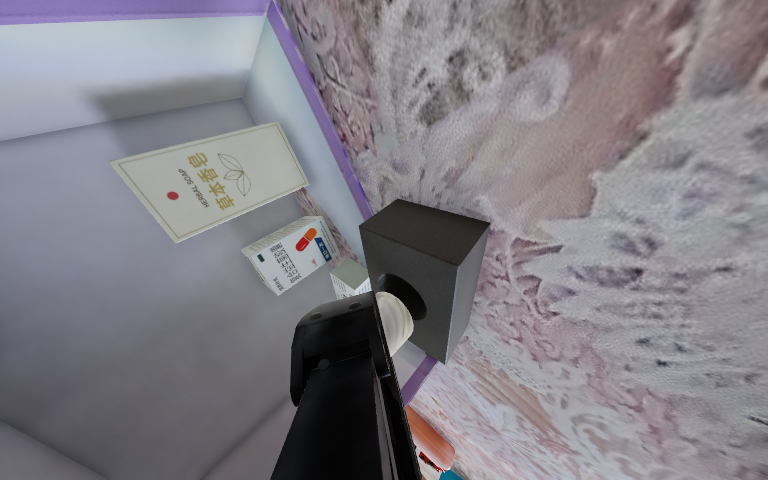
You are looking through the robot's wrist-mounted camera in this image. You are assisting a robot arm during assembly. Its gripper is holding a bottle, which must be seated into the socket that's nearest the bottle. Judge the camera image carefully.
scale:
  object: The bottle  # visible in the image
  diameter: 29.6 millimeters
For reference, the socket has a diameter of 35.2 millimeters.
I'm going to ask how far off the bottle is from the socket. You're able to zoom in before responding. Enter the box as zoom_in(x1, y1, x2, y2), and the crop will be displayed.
zoom_in(350, 250, 470, 370)
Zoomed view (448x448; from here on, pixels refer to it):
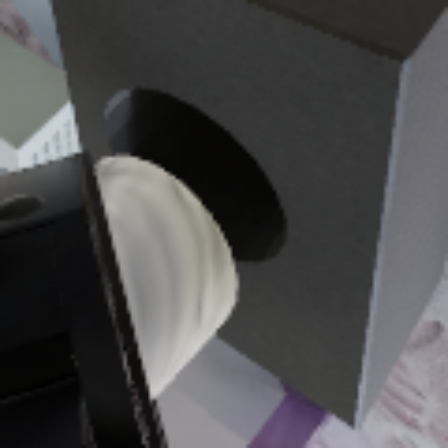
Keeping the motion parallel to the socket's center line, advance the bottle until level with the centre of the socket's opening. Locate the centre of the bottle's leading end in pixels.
[198, 194]
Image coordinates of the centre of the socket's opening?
[189, 177]
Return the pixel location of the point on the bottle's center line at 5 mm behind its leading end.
[145, 251]
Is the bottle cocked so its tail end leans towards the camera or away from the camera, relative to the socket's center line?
Towards
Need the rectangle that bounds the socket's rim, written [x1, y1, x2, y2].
[103, 89, 286, 262]
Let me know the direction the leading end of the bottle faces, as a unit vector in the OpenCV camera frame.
[0.68, -0.40, 0.62]
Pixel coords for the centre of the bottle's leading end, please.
[166, 231]
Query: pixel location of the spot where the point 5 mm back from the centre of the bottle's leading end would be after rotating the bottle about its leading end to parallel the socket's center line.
[147, 255]
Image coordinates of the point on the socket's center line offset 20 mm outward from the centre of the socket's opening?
[109, 269]
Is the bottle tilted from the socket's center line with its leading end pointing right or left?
Right
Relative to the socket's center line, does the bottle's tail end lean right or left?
Left
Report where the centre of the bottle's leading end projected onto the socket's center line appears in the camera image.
[156, 214]
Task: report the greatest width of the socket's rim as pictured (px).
227 px
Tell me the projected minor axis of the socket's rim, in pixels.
108 px
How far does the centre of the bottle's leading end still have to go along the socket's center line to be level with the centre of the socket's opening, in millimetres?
8.6 mm
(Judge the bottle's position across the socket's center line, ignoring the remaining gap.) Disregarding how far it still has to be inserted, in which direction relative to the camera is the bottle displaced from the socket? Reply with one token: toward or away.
away
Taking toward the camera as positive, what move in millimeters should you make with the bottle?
2.0 mm
